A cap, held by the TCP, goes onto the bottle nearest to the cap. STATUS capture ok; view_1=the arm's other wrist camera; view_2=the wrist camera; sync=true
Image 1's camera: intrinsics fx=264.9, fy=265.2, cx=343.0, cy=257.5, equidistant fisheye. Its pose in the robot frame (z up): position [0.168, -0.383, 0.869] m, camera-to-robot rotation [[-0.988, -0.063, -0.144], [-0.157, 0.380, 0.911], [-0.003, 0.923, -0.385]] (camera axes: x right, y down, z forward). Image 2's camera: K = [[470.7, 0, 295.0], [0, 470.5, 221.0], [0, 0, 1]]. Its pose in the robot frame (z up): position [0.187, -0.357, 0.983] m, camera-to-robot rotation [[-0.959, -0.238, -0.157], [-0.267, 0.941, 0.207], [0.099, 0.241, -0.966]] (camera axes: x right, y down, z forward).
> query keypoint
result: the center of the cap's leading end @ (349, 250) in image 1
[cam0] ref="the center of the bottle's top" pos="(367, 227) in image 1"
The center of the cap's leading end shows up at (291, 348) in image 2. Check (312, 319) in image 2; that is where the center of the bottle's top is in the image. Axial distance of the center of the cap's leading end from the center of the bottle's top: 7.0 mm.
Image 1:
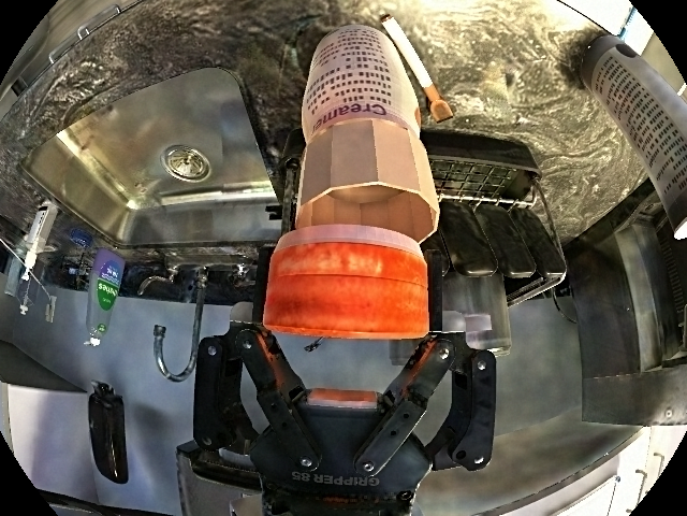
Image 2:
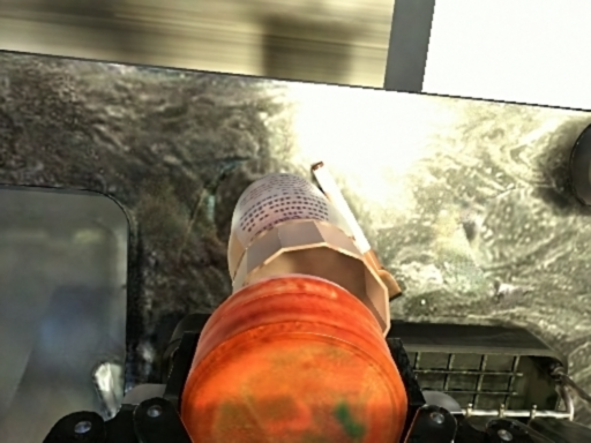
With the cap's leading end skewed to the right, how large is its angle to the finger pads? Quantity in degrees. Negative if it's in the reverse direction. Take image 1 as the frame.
0
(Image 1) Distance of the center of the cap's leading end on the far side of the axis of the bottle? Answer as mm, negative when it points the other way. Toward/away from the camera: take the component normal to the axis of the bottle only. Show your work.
Image 1: leading end at (349, 250), bottle at (367, 227)
Image 2: leading end at (291, 348), bottle at (312, 319)
Let g be the gap along the axis, d the offset away from image 1's camera, and s the offset to the right in image 1
s ≈ -8.7 mm
In image 1 it looks 10.3 mm out along the axis: 0.87 g + 0.49 d + 0.02 s = 10.3
In image 2 it looks 8.3 mm out along the axis: 0.45 g + 0.84 d + 0.29 s = 8.3
Solving: g = 6.8 mm, d = 9.2 mm
Answer: 9.2
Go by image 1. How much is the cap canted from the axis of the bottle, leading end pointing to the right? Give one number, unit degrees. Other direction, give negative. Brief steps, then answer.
Leading end at (349, 250)
30 mm back along its center line: (346, 315)
If it were straight, that would be at (349, 314)
The difference has a component of 3.9 px to the left
At about 2.29 px/mm, that's 3.9 / 2.29 = 1.7 mm
Its back end leans asin(1.7 / 30) = 3° that way, so its leading end points to the right
Answer: 3
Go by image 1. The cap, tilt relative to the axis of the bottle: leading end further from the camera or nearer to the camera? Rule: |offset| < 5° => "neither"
nearer
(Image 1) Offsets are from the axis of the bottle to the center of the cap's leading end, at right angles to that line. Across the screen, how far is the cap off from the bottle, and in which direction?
8.7 mm to the left
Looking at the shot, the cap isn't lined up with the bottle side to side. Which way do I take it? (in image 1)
Right
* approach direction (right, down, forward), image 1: [0.00, -0.92, 0.39]
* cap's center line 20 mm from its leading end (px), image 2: (292, 384)
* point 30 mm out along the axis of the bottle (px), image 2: (324, 358)
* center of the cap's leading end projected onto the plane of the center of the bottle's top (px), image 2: (289, 340)
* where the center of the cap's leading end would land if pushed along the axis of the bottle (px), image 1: (349, 237)
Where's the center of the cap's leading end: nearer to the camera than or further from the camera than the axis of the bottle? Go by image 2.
further
